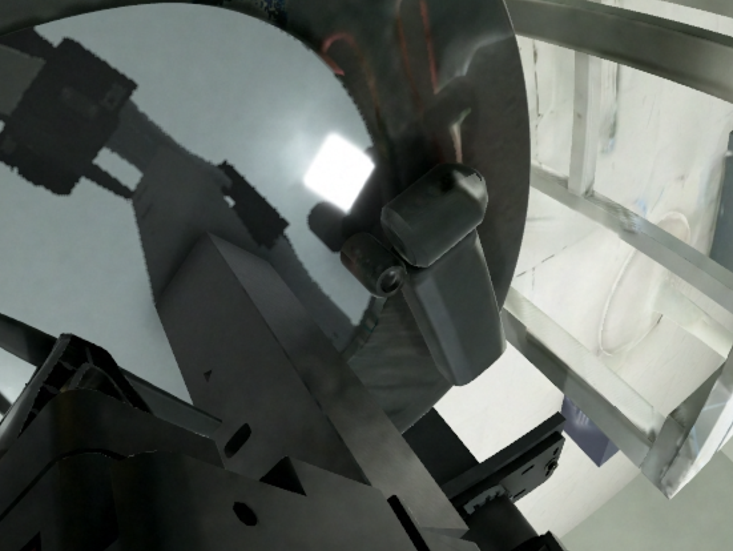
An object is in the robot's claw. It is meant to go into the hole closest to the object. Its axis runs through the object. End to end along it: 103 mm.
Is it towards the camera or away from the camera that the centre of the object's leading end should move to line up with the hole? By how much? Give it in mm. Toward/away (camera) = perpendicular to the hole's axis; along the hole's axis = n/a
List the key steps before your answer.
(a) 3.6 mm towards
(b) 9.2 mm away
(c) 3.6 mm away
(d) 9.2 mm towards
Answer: Leading end at (214, 428), hole at (237, 440)
Gap along the axis ≈ 12.6 mm
Pushed straight in, it lands at (246, 437)
Its miss has a component of 7.3 px towards the camera
Scale that way ≈ 2.01 px/mm
Offset = 7.3 / 2.01 = 3.6 mm
=> c
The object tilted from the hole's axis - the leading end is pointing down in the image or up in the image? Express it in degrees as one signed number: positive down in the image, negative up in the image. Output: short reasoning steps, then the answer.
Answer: Leading end at (214, 428)
50 mm back along its center line: (70, 364)
If it were straight, that would be at (62, 381)
The difference has a component of 17.9 px up in the image
At about 3.84 px/mm, that's 17.9 / 3.84 = 4.7 mm
Its tail end leans asin(4.7 / 50) = 5° that way, so its leading end points down in the image
=> 5
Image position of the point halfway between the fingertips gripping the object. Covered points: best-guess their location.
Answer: (72, 361)
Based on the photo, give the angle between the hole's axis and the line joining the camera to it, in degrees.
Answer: 51 deg
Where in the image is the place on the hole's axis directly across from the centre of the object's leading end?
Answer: (206, 432)
